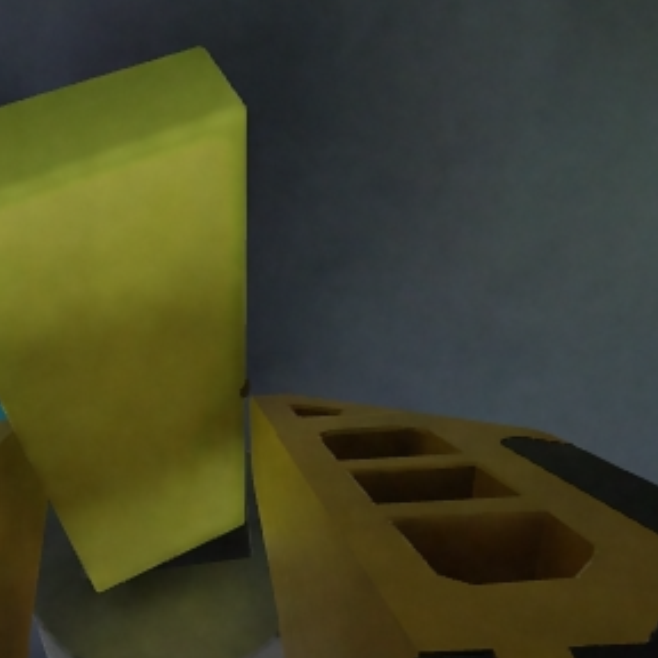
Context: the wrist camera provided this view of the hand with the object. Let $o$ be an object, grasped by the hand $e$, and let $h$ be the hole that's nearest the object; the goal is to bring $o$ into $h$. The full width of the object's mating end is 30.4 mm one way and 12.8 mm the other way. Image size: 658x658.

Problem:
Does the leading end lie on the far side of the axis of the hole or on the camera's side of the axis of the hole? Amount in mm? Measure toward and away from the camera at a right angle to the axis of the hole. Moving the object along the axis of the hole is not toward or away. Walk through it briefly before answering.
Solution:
Leading end at (163, 529), hole at (166, 536)
Gap along the axis ≈ 7.4 mm
Pushed straight in, it lands at (167, 555)
Its miss has a component of 18.8 px towards the camera
Scale that way ≈ 4.27 px/mm
Offset = 18.8 / 4.27 = 4.4 mm
Answer: camera's side, 4.4 mm
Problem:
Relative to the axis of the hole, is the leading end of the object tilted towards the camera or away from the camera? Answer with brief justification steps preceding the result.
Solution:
Leading end at (163, 529)
50 mm back along its center line: (131, 388)
If it were straight, that would be at (126, 306)
The difference has a component of 66.3 px towards the camera
At about 4.1 px/mm, that's 66.3 / 4.1 = 16.2 mm
Its tail end leans asin(16.2 / 50) = 19° that way, so its leading end points away from the camera
Answer: away
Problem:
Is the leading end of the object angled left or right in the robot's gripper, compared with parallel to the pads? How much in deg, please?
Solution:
0°
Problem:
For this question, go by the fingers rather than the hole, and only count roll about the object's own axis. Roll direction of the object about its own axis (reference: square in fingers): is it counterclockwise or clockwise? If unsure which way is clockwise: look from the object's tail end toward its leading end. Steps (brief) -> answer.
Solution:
Across its leading end, its midline runs from (86, 561) to (237, 498)
Square in the fingers, that would run from (82, 534) to (244, 524)
So it's rolled about 20° counterclockwise
Answer: counterclockwise
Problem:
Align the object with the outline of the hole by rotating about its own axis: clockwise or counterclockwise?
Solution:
clockwise
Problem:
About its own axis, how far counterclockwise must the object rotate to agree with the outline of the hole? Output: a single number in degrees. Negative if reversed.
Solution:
-18
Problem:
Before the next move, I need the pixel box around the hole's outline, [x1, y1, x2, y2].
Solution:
[80, 499, 252, 577]
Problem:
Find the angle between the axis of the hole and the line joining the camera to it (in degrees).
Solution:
40°
